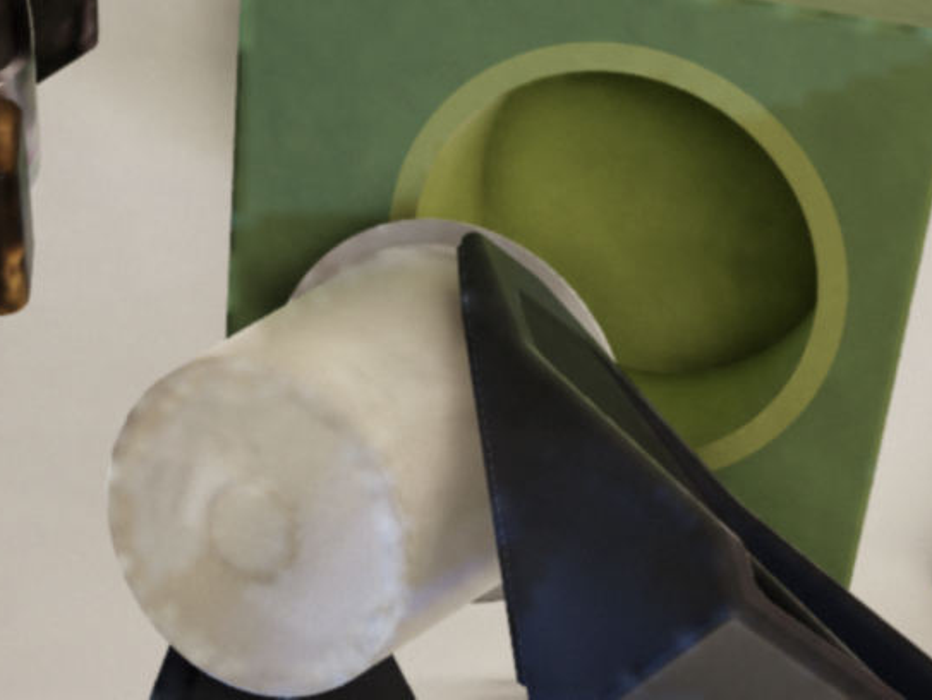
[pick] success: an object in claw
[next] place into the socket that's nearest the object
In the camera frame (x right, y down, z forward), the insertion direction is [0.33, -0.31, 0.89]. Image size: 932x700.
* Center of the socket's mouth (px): x=607, y=271
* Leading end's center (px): x=441, y=412
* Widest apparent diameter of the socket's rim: 416 px
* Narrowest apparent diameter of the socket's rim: 370 px
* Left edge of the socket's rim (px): x=413, y=247
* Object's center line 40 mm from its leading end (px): x=274, y=515
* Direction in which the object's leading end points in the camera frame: [0.41, -0.15, 0.90]
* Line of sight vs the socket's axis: 26 deg
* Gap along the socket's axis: 8.2 mm
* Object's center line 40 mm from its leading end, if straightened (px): x=307, y=576
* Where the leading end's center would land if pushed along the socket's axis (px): x=462, y=386
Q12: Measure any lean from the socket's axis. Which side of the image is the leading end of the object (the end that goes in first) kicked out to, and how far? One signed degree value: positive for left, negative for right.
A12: -6°
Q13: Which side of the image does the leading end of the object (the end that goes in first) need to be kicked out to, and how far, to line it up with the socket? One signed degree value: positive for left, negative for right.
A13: 6°
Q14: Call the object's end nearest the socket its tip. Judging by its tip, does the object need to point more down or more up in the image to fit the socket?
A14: up
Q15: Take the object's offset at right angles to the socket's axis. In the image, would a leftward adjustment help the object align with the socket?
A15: No
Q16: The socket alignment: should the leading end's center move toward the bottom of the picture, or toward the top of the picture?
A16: Up
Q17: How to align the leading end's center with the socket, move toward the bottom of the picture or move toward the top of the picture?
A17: Up
